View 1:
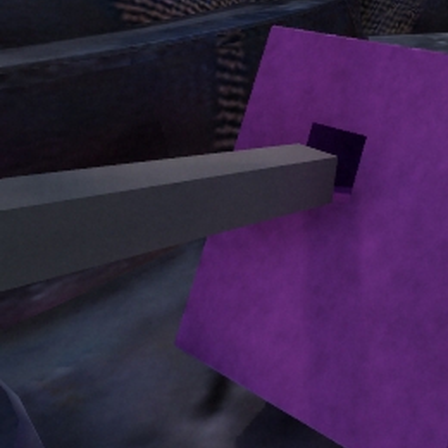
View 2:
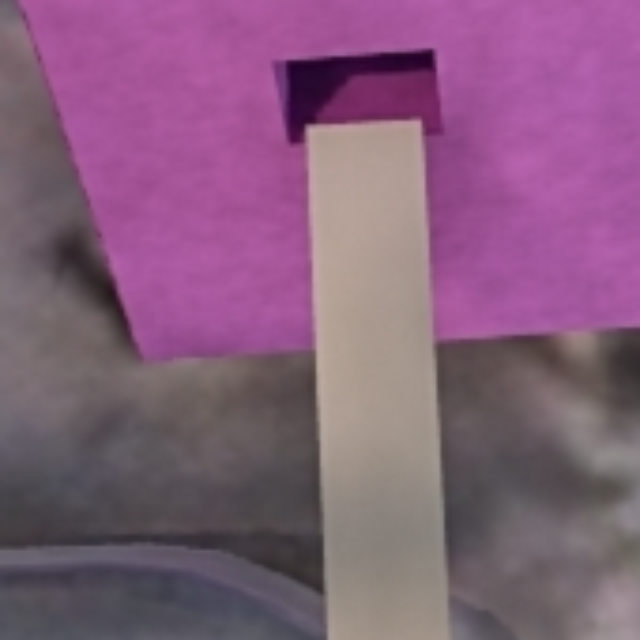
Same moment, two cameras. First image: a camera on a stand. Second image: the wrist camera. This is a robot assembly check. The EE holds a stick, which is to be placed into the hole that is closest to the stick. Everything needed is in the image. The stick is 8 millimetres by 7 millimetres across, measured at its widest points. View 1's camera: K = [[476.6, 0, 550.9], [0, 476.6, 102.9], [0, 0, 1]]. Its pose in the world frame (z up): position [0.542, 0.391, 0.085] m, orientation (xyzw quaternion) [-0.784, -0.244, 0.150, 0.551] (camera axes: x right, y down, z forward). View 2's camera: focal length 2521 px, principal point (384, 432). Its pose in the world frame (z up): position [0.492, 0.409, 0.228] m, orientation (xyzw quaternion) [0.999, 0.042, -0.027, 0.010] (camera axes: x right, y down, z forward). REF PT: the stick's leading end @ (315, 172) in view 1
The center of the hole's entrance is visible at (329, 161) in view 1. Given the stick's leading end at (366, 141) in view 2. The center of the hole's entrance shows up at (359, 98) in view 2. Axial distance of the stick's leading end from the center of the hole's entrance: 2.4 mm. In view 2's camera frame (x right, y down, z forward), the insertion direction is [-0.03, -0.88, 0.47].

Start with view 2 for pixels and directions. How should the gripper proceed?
Tilt the stick's rear end 12° toward the camera, pivoting on its leading end. Move the stick 1.8 mm toward the camera. Then push it straight in.
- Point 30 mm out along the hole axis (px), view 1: (86, 139)
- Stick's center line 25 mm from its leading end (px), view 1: (102, 212)
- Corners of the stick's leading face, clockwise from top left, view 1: (298, 143), (337, 156), (331, 203), (293, 188)
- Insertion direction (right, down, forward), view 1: [0.35, 0.18, 0.92]
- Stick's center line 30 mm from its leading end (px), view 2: (386, 556)
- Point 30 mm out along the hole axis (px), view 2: (373, 478)
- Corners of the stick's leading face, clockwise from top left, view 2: (306, 126), (421, 119), (424, 156), (313, 163)
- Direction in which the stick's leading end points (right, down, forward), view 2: [-0.05, -0.96, 0.27]
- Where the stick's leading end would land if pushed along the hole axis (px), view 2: (365, 113)
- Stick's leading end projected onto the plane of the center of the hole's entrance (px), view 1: (327, 173)
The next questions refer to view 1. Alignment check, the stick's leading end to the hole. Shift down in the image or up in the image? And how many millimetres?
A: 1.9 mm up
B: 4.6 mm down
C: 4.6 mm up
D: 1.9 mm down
A
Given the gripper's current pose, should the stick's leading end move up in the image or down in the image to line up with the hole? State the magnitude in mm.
Up, 1.9 mm
